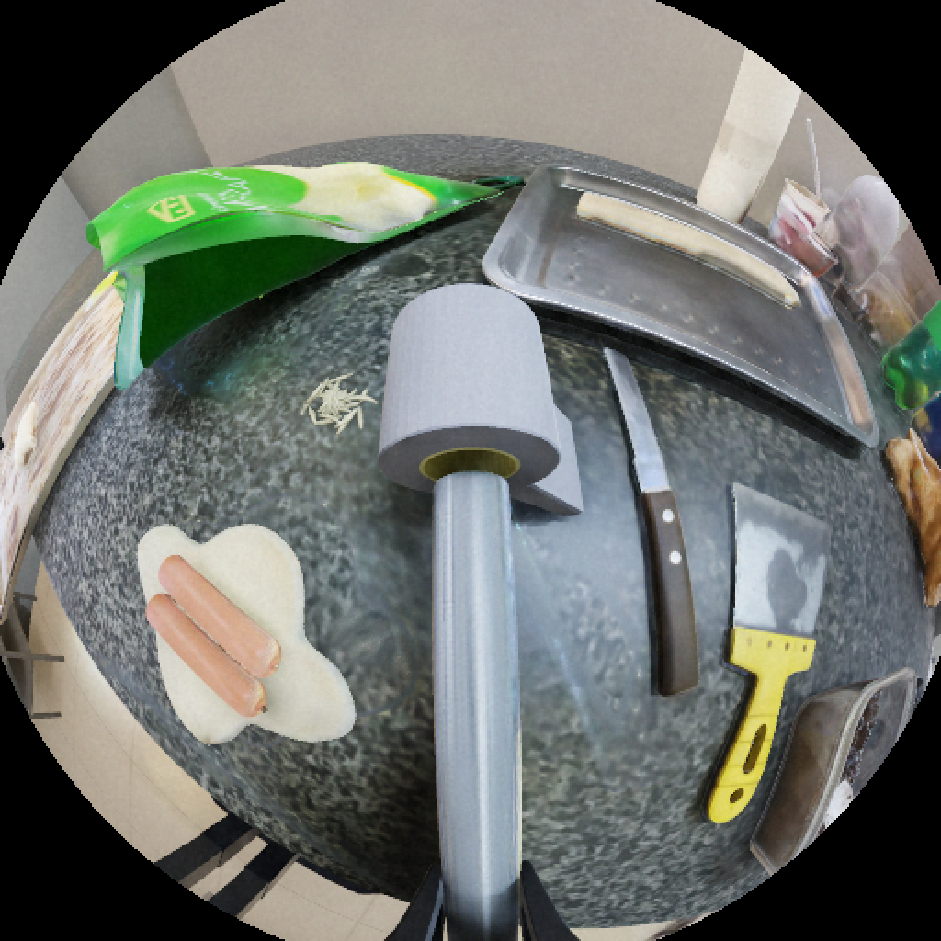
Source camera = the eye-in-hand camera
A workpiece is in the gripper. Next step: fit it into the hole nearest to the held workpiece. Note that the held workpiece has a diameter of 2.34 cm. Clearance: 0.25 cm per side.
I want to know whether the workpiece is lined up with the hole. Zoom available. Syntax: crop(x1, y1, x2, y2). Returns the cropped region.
crop(270, 370, 690, 790)
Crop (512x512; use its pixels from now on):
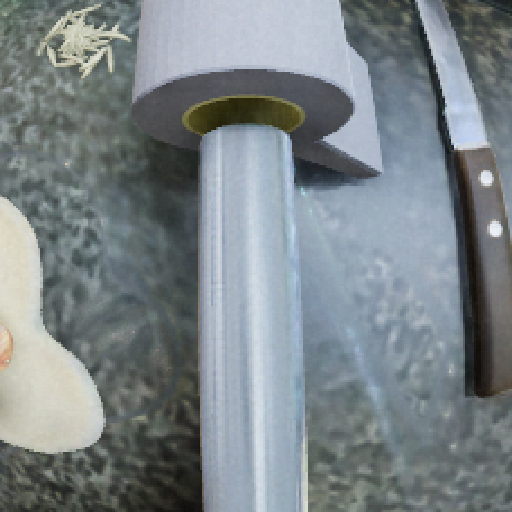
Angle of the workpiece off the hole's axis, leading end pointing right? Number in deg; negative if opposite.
0
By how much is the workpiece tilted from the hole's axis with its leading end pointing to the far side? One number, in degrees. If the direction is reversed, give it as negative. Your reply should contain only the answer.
5
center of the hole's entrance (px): (243, 121)
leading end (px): (245, 142)
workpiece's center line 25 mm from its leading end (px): (248, 239)
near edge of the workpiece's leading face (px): (244, 122)
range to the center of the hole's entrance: 10.7 cm
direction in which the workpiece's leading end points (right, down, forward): [-0.02, -0.90, 0.44]
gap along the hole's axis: 4.7 mm
